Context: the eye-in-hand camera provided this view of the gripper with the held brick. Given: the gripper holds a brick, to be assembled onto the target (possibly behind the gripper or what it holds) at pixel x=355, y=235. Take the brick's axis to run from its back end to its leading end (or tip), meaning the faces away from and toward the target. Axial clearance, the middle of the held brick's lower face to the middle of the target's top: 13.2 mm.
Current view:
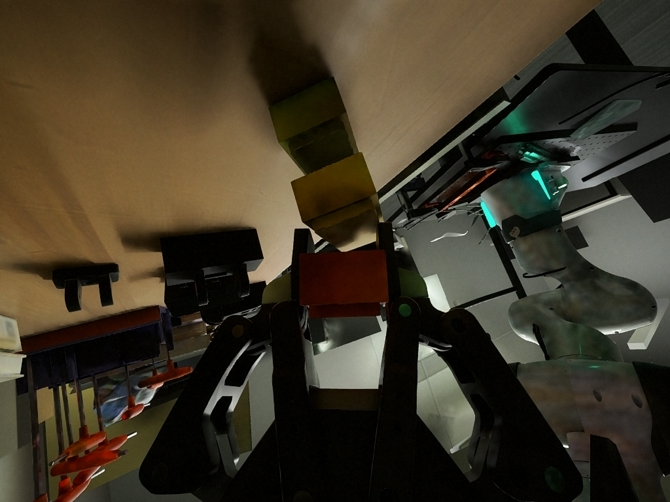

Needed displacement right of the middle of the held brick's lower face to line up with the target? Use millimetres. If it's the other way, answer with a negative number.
10
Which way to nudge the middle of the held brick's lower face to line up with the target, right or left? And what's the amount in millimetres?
Right, 10 mm
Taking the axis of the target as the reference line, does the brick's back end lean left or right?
Left
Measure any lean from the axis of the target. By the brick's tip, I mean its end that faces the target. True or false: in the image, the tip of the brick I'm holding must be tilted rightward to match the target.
False
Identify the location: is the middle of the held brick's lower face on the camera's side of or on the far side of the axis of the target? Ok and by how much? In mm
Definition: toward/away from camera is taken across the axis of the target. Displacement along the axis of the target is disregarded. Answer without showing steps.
Camera's side, 3 mm
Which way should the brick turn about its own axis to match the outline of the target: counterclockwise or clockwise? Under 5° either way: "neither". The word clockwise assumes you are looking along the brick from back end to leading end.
Counterclockwise
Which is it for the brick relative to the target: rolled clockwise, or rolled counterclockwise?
Clockwise
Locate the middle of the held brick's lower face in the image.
(344, 265)
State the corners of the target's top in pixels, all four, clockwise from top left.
(312, 232), (376, 208), (384, 237), (342, 253)
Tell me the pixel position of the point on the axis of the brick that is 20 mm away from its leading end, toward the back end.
(346, 307)
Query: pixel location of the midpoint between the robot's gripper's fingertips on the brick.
(344, 234)
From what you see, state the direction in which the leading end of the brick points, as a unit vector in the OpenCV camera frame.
[-0.03, -0.97, 0.22]
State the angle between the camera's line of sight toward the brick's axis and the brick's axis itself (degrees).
80.3°
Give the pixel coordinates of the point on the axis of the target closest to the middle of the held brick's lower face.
(363, 260)
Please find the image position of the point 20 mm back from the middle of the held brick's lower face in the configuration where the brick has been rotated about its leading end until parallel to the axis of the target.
(357, 306)
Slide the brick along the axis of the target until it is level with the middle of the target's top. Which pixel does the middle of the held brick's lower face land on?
(336, 240)
